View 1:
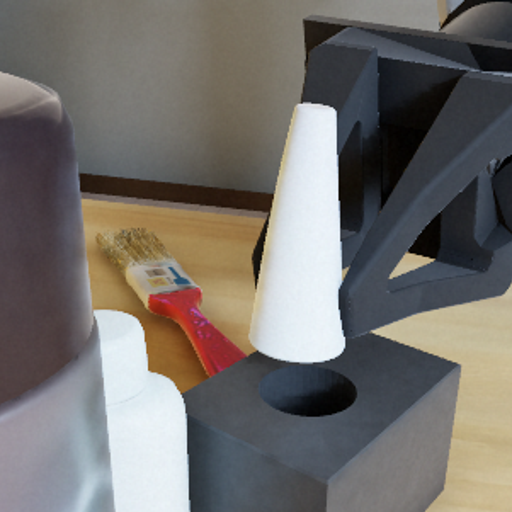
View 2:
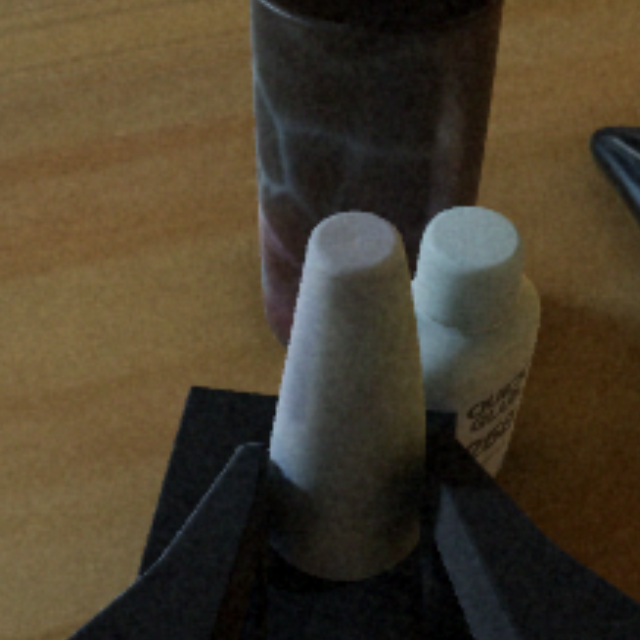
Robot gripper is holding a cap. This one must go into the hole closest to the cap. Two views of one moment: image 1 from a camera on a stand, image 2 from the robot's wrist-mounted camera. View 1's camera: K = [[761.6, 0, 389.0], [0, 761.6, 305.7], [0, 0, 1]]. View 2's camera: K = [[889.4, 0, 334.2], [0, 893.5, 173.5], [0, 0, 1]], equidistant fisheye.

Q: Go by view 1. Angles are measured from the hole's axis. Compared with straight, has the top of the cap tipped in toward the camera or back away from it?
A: It has tipped 4 degrees back away from the camera.
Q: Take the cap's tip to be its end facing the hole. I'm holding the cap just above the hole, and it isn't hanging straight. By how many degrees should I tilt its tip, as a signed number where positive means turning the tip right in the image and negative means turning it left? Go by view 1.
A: 2°
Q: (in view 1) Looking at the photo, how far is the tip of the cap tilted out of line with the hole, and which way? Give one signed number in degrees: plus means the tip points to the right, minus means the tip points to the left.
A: -2°
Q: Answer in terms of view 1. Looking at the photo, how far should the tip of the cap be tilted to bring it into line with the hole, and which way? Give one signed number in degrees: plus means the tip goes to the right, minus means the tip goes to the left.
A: 2°
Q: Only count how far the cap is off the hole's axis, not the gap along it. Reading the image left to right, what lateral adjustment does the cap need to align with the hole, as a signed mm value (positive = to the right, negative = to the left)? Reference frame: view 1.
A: +3 mm
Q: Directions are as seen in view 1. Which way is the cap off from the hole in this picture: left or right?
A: left
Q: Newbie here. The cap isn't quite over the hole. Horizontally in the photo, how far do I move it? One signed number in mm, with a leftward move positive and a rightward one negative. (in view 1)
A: -3 mm
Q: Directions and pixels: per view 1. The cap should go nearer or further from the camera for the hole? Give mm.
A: Nearer, 5 mm.
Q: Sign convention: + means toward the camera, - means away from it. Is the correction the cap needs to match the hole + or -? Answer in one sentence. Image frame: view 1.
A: The correction is +.
